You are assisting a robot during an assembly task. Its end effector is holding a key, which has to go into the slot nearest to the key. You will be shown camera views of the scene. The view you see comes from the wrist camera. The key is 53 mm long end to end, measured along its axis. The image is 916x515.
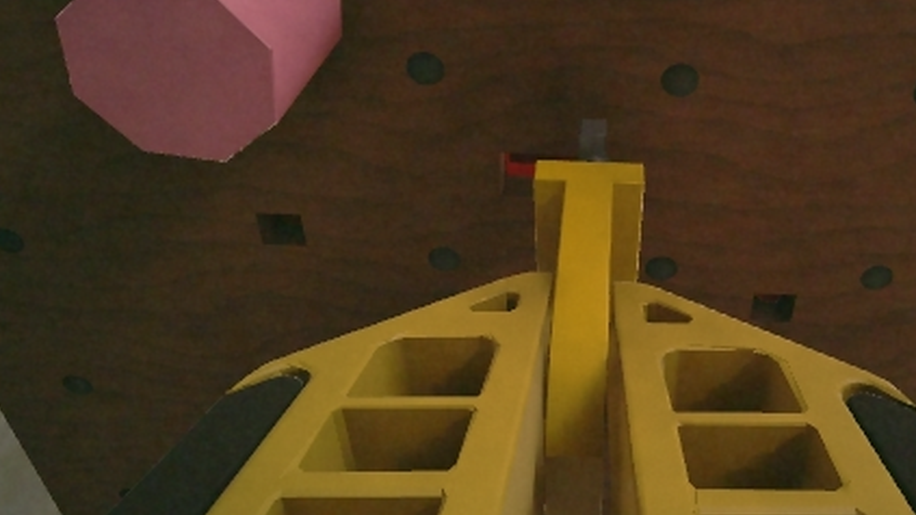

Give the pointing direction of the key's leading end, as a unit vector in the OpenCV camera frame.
[0.01, -0.60, 0.80]
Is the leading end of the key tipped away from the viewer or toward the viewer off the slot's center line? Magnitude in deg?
Toward, 4°
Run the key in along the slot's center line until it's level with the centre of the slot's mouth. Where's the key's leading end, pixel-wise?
[595, 127]
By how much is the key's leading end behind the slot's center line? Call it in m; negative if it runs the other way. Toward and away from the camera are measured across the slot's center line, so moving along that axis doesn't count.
-0.011
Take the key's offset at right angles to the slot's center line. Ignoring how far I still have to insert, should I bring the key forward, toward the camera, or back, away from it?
I should bring it back.
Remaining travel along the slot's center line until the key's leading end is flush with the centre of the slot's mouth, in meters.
0.009 m
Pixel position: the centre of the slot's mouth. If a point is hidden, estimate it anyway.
[553, 176]
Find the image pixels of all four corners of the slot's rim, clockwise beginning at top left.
[499, 152], [607, 157], [605, 199], [500, 194]
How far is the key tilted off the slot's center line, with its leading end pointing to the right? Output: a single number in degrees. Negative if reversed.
-1
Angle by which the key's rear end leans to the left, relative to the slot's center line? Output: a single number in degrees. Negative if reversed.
-1
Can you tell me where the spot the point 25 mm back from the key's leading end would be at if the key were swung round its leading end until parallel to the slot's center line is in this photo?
[584, 273]
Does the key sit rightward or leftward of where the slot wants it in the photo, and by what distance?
Rightward, 6 mm
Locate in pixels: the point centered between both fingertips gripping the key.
[581, 319]
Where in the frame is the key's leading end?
[592, 159]
